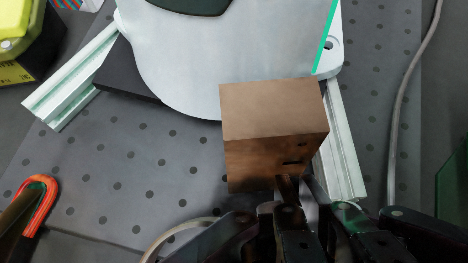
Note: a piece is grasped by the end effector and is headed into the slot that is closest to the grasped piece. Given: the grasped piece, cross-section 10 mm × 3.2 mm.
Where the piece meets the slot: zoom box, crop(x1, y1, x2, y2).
crop(250, 120, 350, 220)
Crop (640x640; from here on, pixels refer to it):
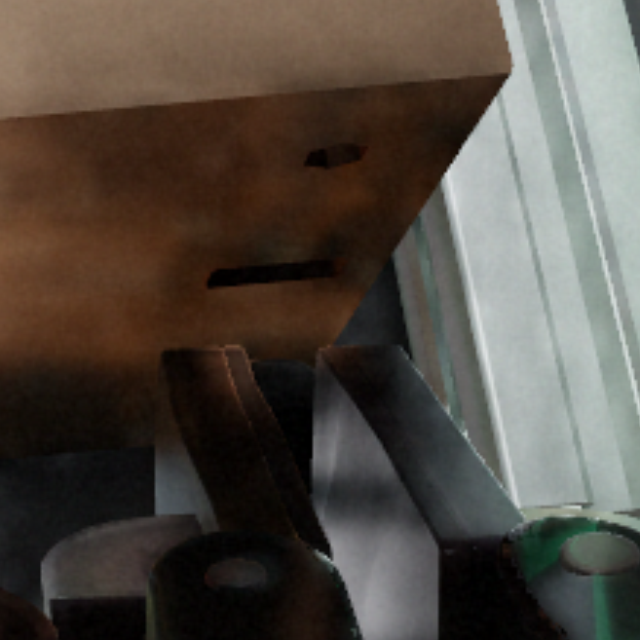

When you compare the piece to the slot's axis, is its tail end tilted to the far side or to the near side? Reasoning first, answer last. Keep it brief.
If it were straight, the piece would be seen about 75° from end-on
It's seen about 90° from end-on
Its tail end leans 90 - 75 = 15° to the far side, so its leading end points to the near side
So: Far side

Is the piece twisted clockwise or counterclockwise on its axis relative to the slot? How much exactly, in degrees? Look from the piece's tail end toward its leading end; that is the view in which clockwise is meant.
1° clockwise

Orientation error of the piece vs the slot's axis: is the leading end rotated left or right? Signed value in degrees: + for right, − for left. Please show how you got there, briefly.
Leading end at (271, 358)
10 mm back along its center line: (275, 476)
If it were straight, that would be at (292, 472)
The difference has a component of 17.7 px left
At about 11.91 px/mm, that's 17.7 / 11.91 = 1.5 mm
Its tail end leans asin(1.5 / 10) = 9° that way, so its leading end points right
So: 9
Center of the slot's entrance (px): (275, 273)
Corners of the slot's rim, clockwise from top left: (212, 269), (349, 257), (337, 276), (204, 289)
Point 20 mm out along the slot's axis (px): (318, 501)
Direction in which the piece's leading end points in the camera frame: [0.00, -0.99, 0.15]
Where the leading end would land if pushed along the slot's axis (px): (257, 281)
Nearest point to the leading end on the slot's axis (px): (290, 350)
